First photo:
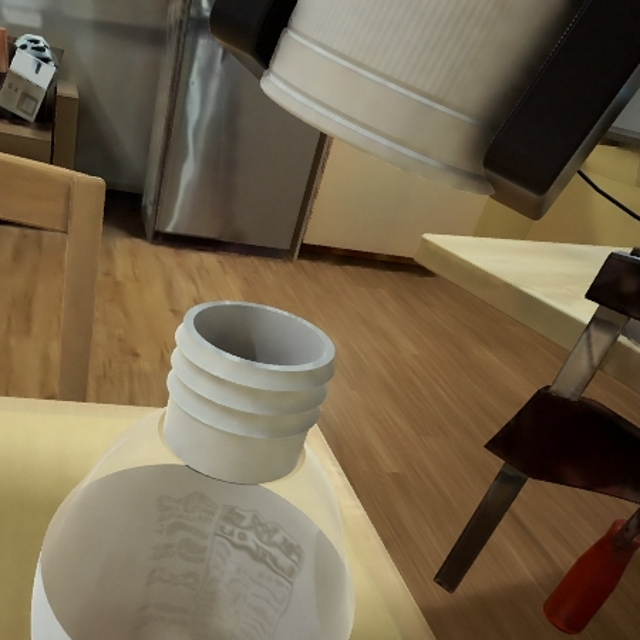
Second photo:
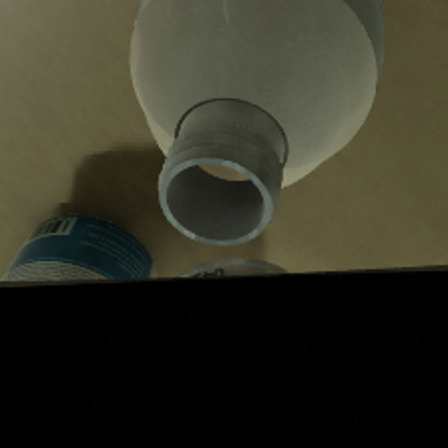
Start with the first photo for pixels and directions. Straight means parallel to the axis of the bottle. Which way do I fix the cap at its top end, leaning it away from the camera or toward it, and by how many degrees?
Away from the camera, 2°
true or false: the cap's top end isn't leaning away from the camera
true
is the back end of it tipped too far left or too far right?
right
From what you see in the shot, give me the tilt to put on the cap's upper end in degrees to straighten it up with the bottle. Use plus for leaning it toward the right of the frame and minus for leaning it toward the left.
-11°
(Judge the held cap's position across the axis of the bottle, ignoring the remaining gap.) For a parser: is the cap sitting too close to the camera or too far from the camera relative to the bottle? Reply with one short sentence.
It is too close to the camera.
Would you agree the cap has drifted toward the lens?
Yes
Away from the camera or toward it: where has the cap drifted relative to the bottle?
Toward it
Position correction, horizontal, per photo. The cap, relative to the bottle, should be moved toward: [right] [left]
Left
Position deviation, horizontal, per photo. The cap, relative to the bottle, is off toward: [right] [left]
Right
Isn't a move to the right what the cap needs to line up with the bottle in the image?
No
